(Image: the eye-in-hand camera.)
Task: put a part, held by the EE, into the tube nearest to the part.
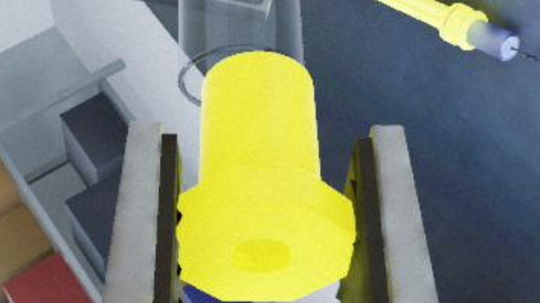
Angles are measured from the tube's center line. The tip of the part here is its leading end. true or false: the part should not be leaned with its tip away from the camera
true
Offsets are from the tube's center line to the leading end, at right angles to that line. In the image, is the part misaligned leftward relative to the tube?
No
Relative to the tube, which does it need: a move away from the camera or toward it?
away
